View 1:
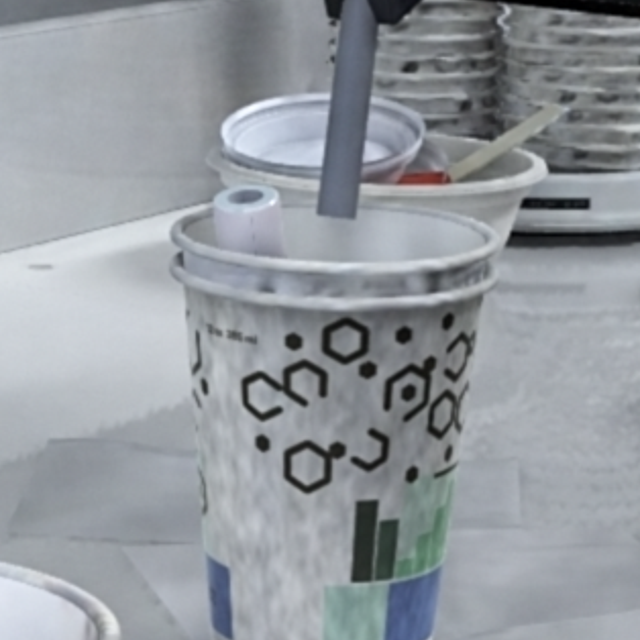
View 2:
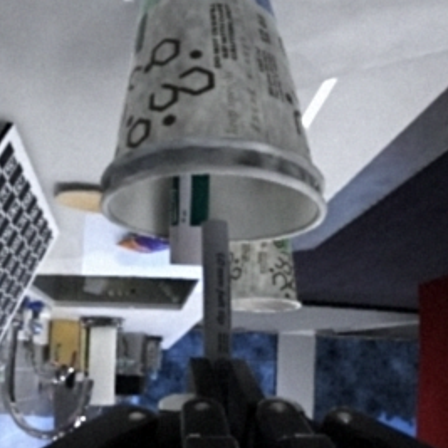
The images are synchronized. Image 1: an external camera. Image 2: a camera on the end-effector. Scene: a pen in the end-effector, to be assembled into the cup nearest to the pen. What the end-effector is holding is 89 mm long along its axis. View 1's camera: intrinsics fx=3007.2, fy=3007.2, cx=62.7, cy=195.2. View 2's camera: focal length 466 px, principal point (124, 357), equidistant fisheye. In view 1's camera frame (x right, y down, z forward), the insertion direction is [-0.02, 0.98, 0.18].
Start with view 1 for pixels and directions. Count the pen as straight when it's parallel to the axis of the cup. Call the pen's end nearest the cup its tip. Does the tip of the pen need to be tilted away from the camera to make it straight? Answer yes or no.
yes
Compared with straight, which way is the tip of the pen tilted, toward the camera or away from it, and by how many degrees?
Toward the camera, 7°
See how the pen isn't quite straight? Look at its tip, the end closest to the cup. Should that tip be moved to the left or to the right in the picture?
Right
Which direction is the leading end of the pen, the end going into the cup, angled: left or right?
left
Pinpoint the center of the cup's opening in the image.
(333, 231)
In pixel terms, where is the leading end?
(335, 216)
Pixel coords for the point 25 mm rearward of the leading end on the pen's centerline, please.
(347, 125)
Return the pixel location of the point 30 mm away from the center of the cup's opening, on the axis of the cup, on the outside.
(337, 123)
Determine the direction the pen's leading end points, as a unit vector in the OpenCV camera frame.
[-0.12, 0.99, 0.06]
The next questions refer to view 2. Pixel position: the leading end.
(214, 225)
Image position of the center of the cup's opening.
(213, 215)
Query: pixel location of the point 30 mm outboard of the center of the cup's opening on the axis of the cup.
(212, 288)
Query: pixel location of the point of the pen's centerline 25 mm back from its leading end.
(216, 284)
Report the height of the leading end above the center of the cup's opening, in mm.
4
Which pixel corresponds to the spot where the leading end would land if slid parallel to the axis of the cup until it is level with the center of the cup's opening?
(214, 215)
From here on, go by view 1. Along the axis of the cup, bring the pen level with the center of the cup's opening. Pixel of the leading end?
(335, 232)
